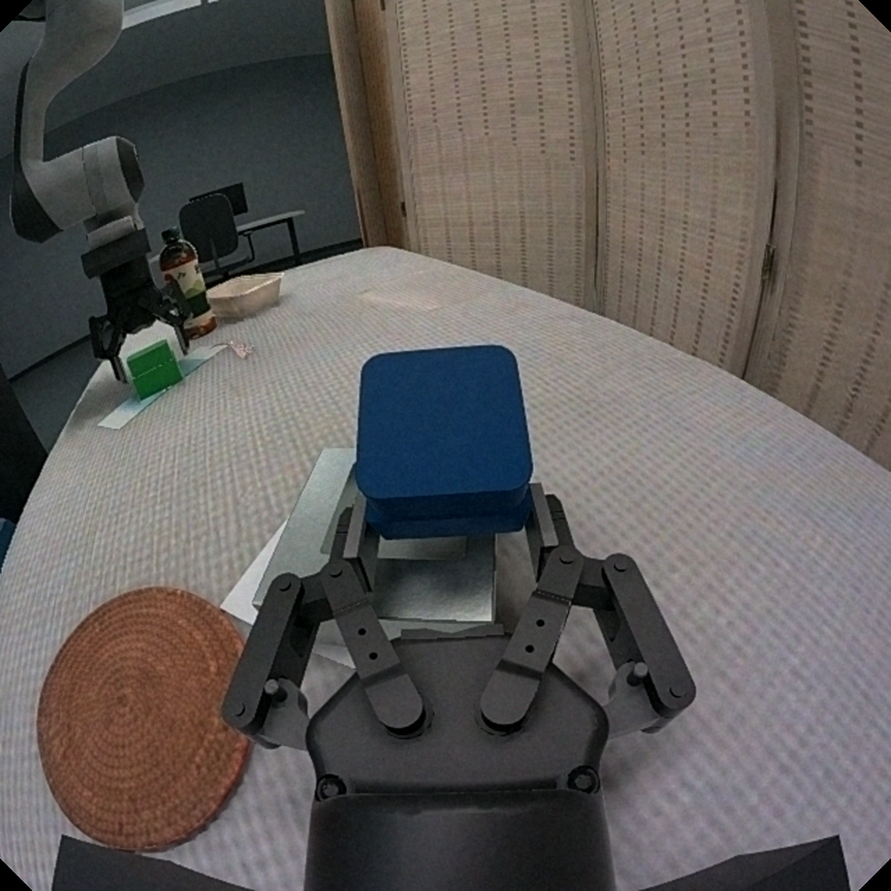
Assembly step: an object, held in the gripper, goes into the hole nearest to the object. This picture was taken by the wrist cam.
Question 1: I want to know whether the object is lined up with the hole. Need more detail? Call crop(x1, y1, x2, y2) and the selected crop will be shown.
crop(180, 280, 680, 780)
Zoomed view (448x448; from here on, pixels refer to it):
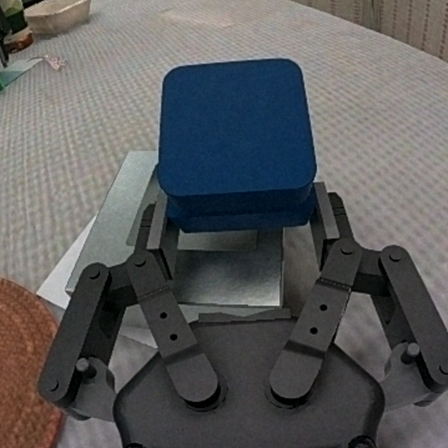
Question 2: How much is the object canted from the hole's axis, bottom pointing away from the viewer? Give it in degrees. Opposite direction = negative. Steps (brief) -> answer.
If it were straight, the object would be seen about 49° from end-on
It's seen about 22° from end-on
Its top leans 49 - 22 = 27° toward the viewer, so its bottom points away from the viewer
Final answer: 27
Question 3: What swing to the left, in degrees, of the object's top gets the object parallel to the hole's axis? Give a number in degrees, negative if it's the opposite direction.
-3
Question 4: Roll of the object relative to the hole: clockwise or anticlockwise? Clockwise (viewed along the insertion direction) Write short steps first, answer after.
Across its bottom, its midline runs from [181, 174] to [301, 166]
Matched to the hole, that would run from [181, 169] to [302, 172]
So it's rolled about 6° anticlockwise
Final answer: Anticlockwise
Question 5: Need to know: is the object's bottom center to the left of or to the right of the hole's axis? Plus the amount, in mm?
Right, 25.7 mm
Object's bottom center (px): [241, 170]
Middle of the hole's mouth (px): [198, 200]
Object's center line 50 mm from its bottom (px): [234, 125]
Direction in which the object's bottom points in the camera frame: [0.06, 0.42, 0.91]
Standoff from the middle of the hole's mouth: 18.3 mm
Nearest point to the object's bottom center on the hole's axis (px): [192, 176]
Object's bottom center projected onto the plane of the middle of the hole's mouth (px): [244, 195]
